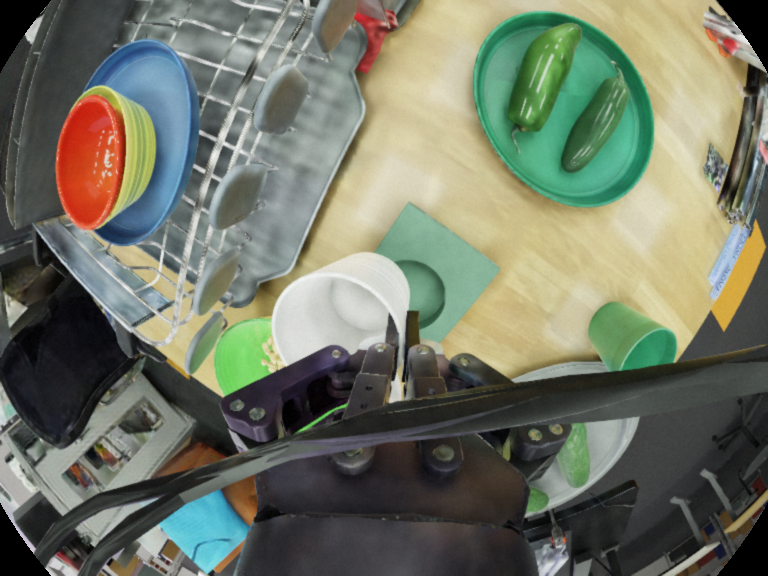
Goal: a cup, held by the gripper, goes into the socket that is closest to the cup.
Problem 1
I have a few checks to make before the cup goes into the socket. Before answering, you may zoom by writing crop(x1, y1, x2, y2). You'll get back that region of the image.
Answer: crop(250, 190, 470, 410)
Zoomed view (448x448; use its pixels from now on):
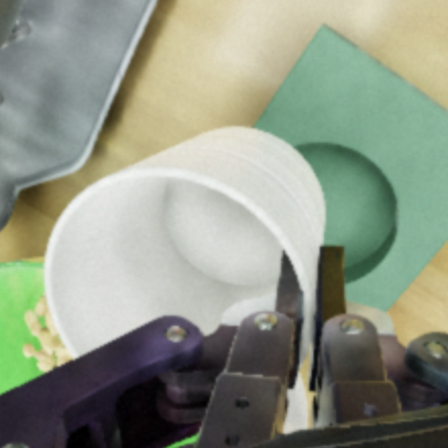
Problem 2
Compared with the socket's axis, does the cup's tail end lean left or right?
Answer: Left
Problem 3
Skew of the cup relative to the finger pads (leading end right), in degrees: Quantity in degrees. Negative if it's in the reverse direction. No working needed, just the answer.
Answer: 6
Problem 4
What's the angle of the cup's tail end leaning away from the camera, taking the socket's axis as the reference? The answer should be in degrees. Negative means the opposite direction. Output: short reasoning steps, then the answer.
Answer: Leading end at (240,210)
50 mm back along its center line: (205,260)
If it were straight, that would be at (210,268)
The difference has a component of 6.0 px toward the camera
At about 2.9 px/mm, that's 6.0 / 2.9 = 2.1 mm
Its tail end leans asin(2.1 / 50) = 2° that way, so its leading end points away from the camera
Answer: -2
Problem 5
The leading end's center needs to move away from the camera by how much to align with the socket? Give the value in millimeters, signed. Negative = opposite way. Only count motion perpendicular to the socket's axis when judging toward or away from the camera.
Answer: 7.0
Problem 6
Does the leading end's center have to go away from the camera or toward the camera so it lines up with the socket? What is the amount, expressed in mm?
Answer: Away, 7.0 mm
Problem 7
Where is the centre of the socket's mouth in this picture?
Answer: (320,218)
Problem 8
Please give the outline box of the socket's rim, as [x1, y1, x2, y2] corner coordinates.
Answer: [243, 142, 398, 286]
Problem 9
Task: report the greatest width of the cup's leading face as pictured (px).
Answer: 169 px
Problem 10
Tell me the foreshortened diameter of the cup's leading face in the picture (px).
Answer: 156 px
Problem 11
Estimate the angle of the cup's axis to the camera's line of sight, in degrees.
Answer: 22°
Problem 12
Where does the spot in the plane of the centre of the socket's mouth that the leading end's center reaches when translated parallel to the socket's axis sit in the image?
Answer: (255,180)
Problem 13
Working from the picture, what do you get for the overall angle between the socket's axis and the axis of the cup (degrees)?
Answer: 4°
